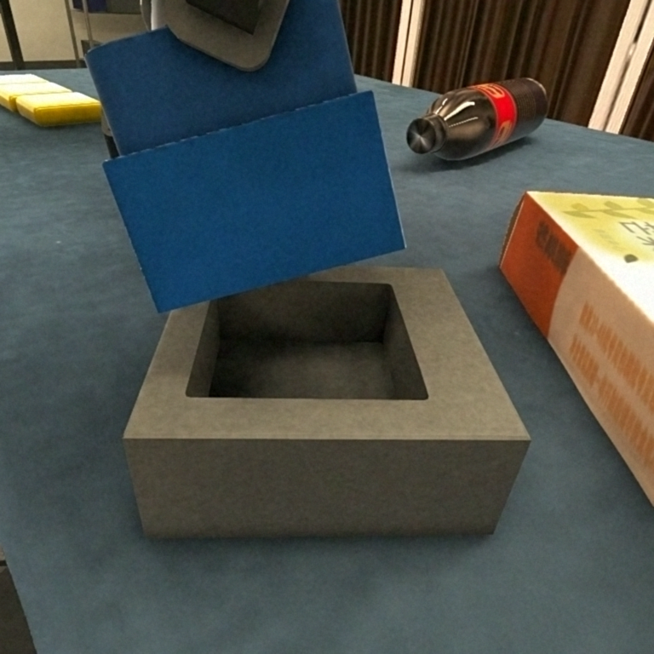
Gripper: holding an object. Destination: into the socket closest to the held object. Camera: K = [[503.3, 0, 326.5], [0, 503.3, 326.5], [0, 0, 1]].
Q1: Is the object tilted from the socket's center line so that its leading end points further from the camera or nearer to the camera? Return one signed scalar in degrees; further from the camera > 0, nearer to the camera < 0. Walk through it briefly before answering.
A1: If it were straight, the object would be seen about 64° from end-on
It's seen about 80° from end-on
Its back end leans 80 - 64 = 16° further from the camera, so its leading end points nearer to the camera
Final answer: -16

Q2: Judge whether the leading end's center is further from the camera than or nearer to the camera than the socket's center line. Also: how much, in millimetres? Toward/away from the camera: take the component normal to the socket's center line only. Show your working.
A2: Leading end at (283, 257), socket at (307, 329)
Gap along the axis ≈ 20.8 mm
Pushed straight in, it lands at (282, 314)
Its miss has a component of 14.2 px further from the camera
Scale that way ≈ 1.7 px/mm
Offset = 14.2 / 1.7 = 8.4 mm
Final answer: 8.4 mm further

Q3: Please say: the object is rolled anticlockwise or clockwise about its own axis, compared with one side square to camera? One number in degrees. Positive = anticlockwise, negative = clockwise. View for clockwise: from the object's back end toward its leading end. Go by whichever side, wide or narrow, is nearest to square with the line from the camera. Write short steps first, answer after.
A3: Across its leading end, its midline runs from (182, 284) to (385, 230)
Square to the camera, that would run from (181, 286) to (383, 229)
So it's rolled about 4° clockwise
Final answer: -4

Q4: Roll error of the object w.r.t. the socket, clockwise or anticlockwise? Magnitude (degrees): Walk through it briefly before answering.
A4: Across its leading end, its midline runs from (182, 284) to (385, 230)
Matched to the socket, that would run from (183, 283) to (385, 231)
So it's rolled about 2° anticlockwise
Final answer: 2 degrees anticlockwise

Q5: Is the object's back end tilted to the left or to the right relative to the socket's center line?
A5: left

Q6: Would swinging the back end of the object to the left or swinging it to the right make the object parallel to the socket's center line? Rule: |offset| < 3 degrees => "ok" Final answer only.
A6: right
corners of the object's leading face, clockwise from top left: (200, 264), (369, 218), (408, 248), (155, 314)
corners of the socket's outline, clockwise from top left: (216, 278), (392, 283), (430, 400), (183, 397)
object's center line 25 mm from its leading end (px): (259, 175)
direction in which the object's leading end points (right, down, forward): [0.25, 0.91, 0.32]
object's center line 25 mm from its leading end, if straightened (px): (284, 176)
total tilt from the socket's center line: 23 degrees
